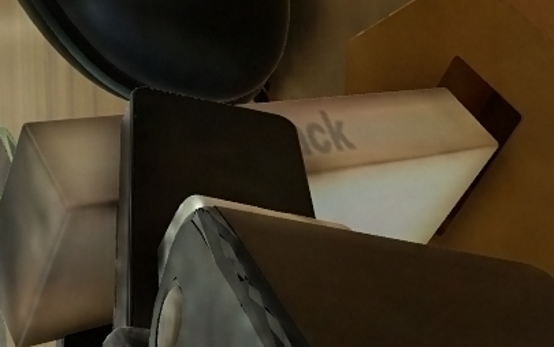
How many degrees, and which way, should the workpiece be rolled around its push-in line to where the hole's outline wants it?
2° counterclockwise.

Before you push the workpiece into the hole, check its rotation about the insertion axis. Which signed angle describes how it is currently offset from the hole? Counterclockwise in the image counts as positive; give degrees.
-2°

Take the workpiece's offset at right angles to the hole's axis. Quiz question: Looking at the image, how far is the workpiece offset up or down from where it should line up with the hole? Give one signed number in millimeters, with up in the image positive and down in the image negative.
-3.3 mm

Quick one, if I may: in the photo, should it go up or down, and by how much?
Up, 3.3 mm

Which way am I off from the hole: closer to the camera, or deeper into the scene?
Deeper into the scene.

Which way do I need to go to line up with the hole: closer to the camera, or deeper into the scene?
Closer to the camera.

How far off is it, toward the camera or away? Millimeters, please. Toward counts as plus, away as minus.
-2.3 mm
